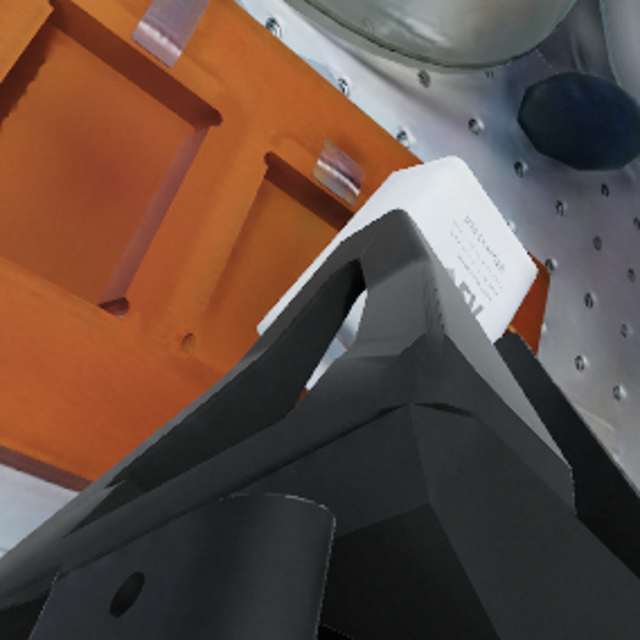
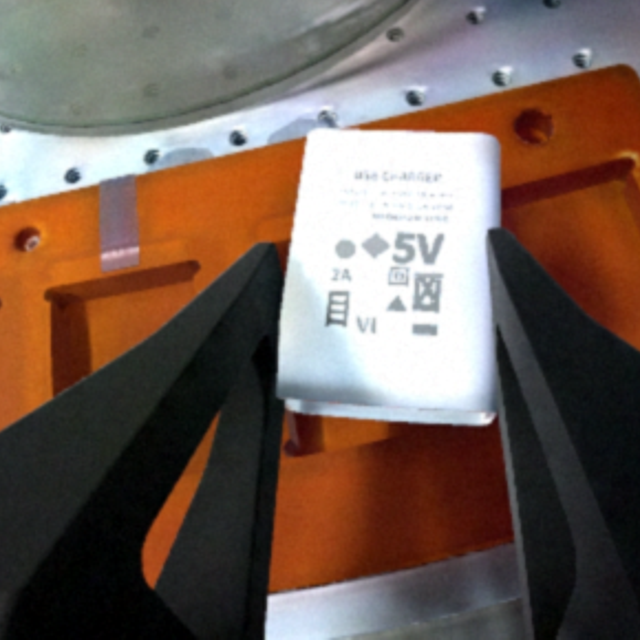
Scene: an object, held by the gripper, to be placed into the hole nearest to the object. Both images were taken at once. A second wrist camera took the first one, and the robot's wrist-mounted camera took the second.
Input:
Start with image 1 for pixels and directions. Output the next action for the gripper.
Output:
Swing the object's tail end 4 degrees toward the top of the picture and 5 degrees away from the viewer, pivoting on its leading end. Twist it 18 degrees anticlockwise, as seen from its tail end. Shift the object 0.0064 m toward the top of the picture and 0.0067 m toward the viewer. Then guide it straight in.
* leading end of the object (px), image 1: (374, 302)
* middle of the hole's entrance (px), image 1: (298, 287)
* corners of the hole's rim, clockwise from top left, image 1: (268, 147), (390, 239), (330, 430), (177, 350)
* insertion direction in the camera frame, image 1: [-0.74, 0.22, 0.63]
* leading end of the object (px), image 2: (400, 296)
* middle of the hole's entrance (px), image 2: (357, 328)
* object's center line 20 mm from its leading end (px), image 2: (392, 264)
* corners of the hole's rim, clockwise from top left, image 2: (249, 246), (422, 207), (482, 416), (284, 460)
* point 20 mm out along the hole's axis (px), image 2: (346, 292)
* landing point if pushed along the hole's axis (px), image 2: (403, 322)
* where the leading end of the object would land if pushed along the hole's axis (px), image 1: (328, 311)
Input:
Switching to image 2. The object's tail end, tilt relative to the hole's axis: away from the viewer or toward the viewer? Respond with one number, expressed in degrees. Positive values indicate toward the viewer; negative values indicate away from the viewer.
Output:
+6
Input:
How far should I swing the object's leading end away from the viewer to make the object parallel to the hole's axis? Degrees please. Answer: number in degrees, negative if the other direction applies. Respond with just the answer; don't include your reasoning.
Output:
-6
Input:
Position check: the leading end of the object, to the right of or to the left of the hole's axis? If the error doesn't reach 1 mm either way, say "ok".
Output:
right
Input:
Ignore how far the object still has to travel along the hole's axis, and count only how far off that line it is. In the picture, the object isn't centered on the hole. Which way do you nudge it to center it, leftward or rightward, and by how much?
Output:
Leftward, 9.3 mm
